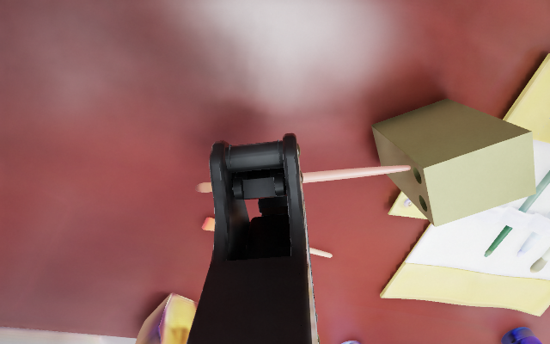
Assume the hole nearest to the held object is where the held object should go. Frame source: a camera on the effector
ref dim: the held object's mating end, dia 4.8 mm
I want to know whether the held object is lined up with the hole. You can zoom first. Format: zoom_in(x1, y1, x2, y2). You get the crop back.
zoom_in(330, 130, 430, 230)
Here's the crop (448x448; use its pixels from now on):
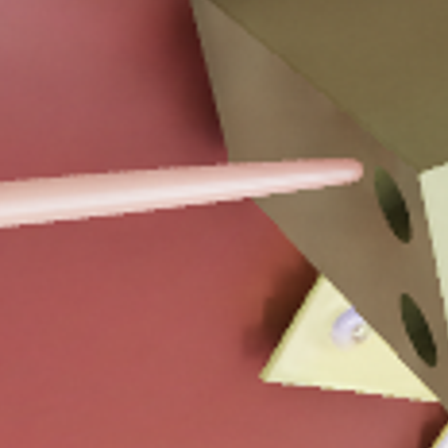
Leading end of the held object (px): (359, 169)
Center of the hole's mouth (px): (392, 204)
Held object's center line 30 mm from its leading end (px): (82, 196)
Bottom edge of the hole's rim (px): (407, 243)
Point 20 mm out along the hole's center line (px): (214, 265)
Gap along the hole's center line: 1.4 mm
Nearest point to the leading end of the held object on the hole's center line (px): (379, 209)
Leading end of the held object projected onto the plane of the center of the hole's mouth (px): (372, 164)
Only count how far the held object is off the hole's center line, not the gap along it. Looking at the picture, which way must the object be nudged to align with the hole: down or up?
Down
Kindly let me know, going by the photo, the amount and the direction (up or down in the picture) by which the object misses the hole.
Up, 4.8 mm
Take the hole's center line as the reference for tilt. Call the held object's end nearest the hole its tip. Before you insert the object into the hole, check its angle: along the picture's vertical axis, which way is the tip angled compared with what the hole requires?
Down
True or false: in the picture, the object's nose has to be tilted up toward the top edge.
True
